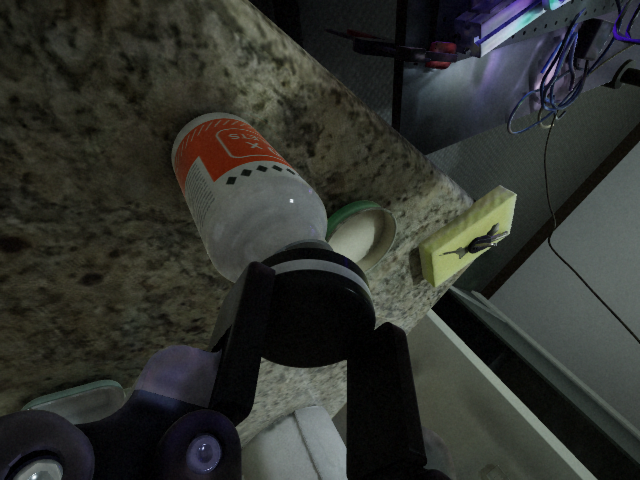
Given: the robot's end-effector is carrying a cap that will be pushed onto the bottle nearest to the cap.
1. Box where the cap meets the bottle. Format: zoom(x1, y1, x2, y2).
zoom(190, 130, 420, 360)
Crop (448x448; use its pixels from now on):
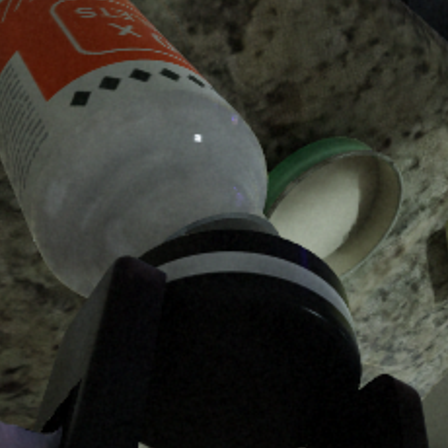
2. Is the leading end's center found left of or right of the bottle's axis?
left
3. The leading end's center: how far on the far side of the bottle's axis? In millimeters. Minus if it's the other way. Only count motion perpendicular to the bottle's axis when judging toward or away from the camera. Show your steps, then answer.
Leading end at x=228, y=322, bottle at x=208, y=282
Gap along the axis ≈ 12.6 mm
Pushed straight on, it lands at x=196, y=273
Its miss has a component of 13.8 px towards the camera
Scale that way ≈ 3.54 px/mm
Offset = 13.8 / 3.54 = 3.9 mm
=> -3.9
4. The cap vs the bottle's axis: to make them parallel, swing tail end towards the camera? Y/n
no
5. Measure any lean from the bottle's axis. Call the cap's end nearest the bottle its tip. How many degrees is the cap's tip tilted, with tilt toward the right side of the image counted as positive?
23°
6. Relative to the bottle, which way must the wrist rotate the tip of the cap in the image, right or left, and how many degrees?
Left, 23 degrees
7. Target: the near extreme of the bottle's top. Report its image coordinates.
x=175, y=231
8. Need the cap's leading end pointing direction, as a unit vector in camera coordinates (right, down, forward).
[-0.04, -0.60, 0.80]
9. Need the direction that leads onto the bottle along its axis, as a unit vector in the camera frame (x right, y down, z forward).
[-0.47, -0.58, 0.67]
